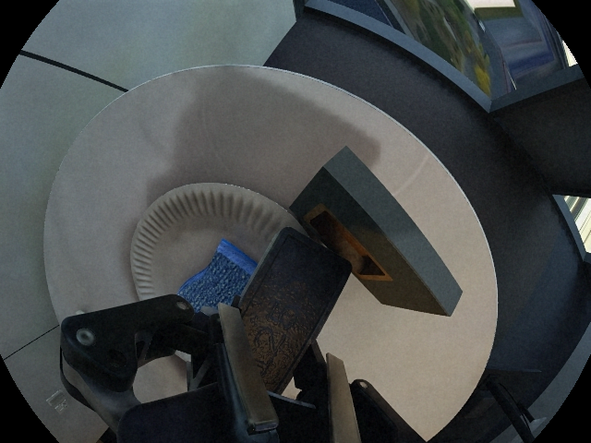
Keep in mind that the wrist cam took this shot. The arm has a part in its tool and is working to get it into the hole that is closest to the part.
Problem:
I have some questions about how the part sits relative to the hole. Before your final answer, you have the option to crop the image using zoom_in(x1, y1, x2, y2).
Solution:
zoom_in(200, 130, 470, 400)
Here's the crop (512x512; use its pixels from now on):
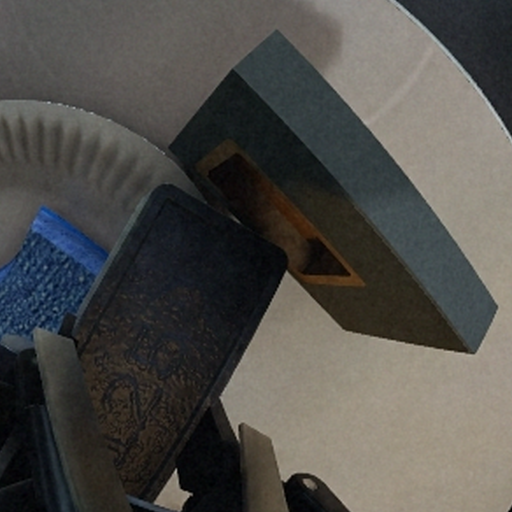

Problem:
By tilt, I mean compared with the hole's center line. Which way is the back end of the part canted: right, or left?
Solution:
It's canted right.

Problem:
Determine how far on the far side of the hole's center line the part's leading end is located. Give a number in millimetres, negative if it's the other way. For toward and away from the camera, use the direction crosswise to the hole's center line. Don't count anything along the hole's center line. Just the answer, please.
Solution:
13.5

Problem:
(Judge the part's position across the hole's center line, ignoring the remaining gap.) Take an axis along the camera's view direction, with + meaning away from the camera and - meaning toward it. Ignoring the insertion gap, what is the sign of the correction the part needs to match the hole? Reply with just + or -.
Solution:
-

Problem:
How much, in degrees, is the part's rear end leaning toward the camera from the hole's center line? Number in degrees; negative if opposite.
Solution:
-5.5

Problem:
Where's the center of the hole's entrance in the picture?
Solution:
[274, 222]

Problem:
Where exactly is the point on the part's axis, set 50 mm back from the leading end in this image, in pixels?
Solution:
[146, 349]

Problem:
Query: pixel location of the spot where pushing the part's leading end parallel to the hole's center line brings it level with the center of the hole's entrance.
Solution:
[232, 203]
